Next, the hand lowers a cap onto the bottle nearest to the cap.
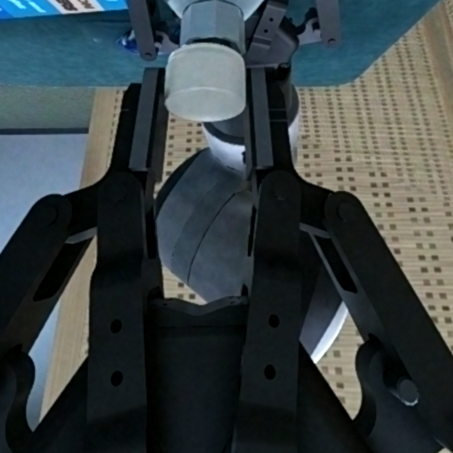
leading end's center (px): (206, 64)
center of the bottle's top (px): (212, 51)
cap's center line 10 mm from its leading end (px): (205, 86)
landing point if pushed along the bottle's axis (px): (206, 55)

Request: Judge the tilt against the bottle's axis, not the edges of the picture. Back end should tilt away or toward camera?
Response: away

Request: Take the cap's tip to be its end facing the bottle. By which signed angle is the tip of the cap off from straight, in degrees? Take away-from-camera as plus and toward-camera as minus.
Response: +6°

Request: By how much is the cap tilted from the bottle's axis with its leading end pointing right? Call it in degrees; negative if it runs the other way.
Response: 0

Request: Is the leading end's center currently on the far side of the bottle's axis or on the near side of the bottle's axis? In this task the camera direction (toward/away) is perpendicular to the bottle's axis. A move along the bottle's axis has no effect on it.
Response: far side

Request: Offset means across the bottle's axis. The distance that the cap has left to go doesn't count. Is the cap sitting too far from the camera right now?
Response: Yes

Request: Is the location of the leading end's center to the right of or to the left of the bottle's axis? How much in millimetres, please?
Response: 2.3 mm left

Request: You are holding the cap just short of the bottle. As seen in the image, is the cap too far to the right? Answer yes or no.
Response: No
